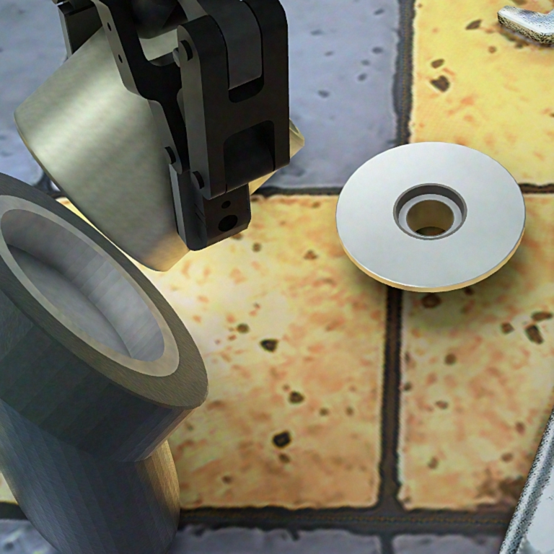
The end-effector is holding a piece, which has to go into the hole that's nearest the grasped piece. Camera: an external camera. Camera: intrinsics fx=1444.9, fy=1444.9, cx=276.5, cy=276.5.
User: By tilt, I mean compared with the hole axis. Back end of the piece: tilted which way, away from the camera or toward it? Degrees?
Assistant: Away from the camera, 6°
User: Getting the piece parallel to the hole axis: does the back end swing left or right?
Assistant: Left
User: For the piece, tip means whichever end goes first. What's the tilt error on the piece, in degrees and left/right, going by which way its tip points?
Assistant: 4° left
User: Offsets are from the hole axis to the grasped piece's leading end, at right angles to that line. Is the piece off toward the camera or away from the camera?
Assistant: toward the camera
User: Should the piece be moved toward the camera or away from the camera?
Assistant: away from the camera
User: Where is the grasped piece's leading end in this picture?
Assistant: [90, 192]
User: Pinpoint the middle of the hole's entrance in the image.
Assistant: [84, 283]
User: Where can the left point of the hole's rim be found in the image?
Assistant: [5, 212]
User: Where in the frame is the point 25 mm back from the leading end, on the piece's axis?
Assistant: [148, 138]
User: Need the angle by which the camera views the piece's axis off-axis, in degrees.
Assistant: 79°
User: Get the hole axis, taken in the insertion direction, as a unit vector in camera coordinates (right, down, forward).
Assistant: [-0.68, 0.70, 0.24]
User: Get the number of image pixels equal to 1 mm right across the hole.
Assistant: 3.0
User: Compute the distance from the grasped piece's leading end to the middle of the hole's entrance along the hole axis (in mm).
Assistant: 29 mm
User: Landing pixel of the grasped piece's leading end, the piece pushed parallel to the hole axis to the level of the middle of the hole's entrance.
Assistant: [32, 256]
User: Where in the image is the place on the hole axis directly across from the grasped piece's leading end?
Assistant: [141, 222]
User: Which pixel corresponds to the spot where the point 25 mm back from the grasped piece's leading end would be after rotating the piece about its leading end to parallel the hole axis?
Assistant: [142, 135]
